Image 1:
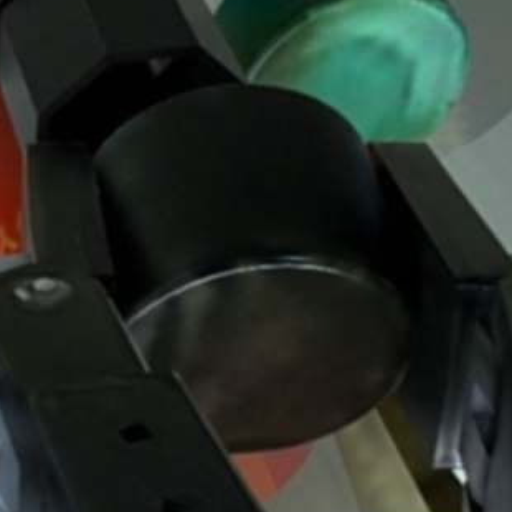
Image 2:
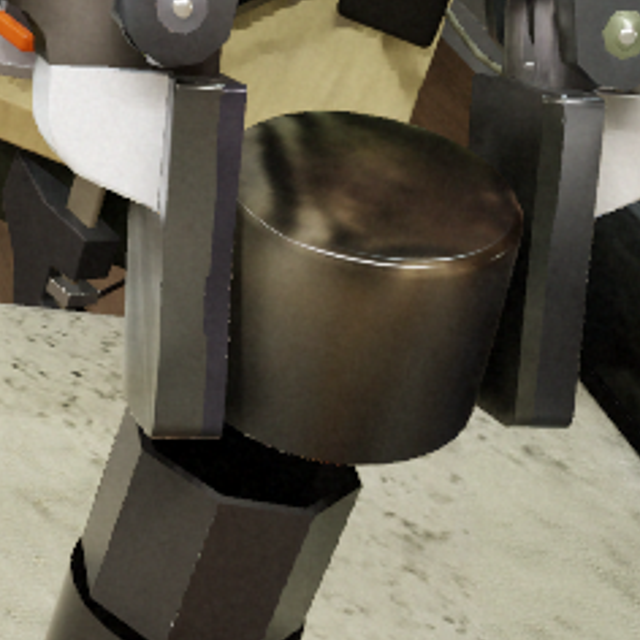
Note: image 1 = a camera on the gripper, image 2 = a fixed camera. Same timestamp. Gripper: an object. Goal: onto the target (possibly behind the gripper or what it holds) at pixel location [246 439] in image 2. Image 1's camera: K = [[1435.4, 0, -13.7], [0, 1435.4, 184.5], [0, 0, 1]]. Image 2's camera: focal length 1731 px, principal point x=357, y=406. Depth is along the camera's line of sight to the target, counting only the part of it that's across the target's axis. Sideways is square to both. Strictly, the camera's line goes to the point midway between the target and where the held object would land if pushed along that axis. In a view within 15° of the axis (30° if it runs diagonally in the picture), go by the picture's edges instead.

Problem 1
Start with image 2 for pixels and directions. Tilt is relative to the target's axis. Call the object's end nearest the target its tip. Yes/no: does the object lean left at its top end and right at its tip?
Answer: yes
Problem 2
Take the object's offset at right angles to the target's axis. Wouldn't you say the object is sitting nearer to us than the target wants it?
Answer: No
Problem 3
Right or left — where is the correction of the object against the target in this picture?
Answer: Left
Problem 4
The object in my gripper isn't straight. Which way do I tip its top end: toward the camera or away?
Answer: Away from the camera.
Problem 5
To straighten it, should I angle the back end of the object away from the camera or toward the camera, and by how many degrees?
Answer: Away from the camera, 6 degrees
